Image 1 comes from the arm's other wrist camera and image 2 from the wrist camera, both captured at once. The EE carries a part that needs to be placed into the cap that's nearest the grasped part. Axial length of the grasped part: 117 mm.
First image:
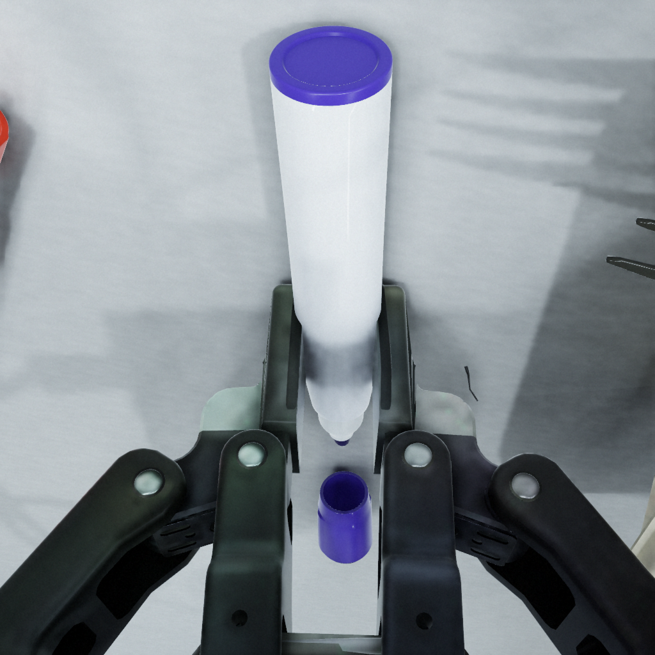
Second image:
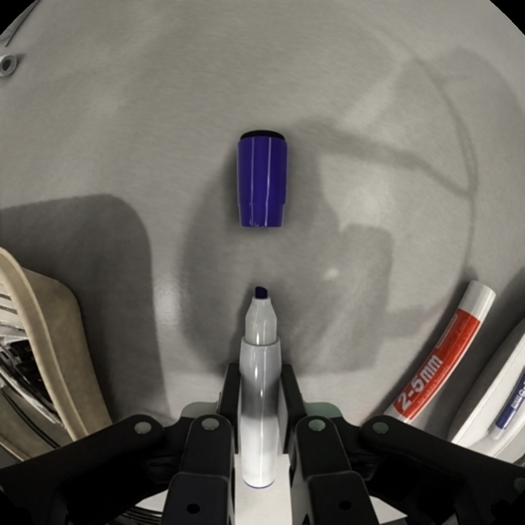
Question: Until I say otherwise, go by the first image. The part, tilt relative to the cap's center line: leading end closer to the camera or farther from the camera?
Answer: Farther
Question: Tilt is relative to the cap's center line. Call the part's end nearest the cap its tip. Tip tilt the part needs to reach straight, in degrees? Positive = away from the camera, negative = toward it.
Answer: -4°
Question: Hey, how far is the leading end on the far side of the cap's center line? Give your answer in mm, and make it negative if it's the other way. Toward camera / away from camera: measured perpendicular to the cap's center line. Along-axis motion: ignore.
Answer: 3.2
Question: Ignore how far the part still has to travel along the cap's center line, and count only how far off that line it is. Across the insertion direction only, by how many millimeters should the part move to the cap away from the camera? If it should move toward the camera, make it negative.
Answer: -3.2 mm
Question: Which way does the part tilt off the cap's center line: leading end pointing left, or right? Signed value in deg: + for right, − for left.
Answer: 0
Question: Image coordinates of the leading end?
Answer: (343, 442)
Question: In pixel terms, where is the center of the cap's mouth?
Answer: (344, 492)
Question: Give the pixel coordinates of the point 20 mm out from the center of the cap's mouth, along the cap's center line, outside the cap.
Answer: (342, 455)
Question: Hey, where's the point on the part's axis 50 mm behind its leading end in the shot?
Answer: (340, 332)
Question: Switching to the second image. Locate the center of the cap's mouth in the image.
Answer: (261, 226)
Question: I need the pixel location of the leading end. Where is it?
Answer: (260, 285)
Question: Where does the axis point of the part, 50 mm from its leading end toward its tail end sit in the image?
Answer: (259, 396)
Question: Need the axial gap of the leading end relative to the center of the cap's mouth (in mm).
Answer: 21.9 mm
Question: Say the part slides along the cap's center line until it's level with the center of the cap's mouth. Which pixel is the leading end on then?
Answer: (261, 226)
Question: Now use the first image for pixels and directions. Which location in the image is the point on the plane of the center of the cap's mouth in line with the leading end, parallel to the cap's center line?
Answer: (344, 482)
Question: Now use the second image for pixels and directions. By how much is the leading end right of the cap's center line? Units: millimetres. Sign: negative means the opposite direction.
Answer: -0.1
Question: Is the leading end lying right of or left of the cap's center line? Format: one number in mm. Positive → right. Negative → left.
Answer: -0.1
